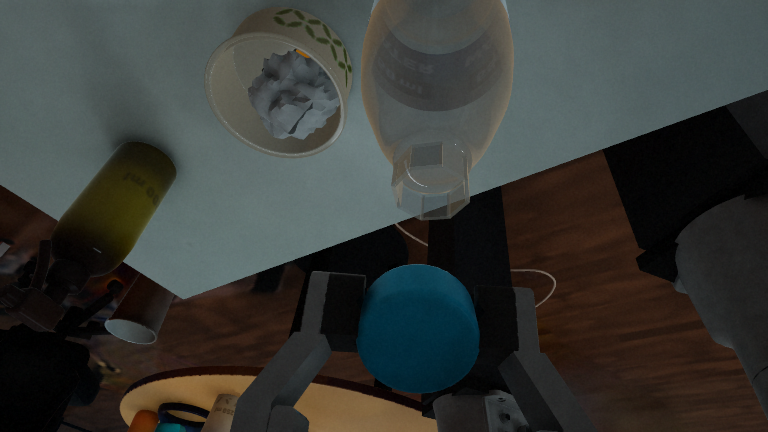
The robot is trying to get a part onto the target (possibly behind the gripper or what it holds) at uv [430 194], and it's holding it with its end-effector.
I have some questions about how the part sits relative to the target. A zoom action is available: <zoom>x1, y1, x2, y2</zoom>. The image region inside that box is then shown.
<zoom>250, 102, 580, 432</zoom>
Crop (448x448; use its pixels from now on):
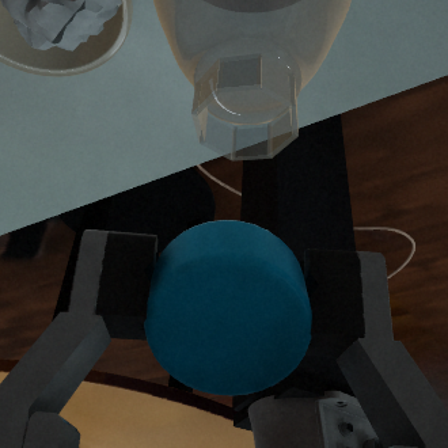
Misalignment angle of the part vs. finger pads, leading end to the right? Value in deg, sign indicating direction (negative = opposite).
0
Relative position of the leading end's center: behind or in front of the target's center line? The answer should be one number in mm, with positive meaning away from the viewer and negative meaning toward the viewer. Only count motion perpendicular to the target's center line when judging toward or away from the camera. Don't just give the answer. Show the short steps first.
Leading end at (227, 285), target at (245, 125)
Gap along the axis ≈ 37.0 mm
Pushed straight on, it lands at (234, 154)
Its miss has a component of 29.5 px away from the viewer
Scale that way ≈ 2.92 px/mm
Offset = 29.5 / 2.92 = 10.1 mm
=> 10.1
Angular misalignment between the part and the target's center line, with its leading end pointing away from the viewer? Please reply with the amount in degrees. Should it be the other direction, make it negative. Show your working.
If it were straight, the part would be seen about 59° from end-on
It's seen about 33° from end-on
Its back end leans 59 - 33 = 26° toward the viewer, so its leading end points away from the viewer
=> 26
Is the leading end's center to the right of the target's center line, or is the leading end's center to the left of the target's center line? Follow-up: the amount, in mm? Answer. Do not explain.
Left, 2.1 mm
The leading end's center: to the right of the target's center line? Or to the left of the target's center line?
Left
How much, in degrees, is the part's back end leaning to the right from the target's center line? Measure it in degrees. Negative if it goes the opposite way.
2
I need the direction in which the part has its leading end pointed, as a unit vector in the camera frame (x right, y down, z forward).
[0.06, -0.35, 0.93]
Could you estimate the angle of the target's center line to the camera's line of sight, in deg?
44°
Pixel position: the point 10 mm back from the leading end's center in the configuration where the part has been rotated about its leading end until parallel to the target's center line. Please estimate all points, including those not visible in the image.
(224, 330)
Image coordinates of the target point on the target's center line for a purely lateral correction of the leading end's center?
(239, 258)
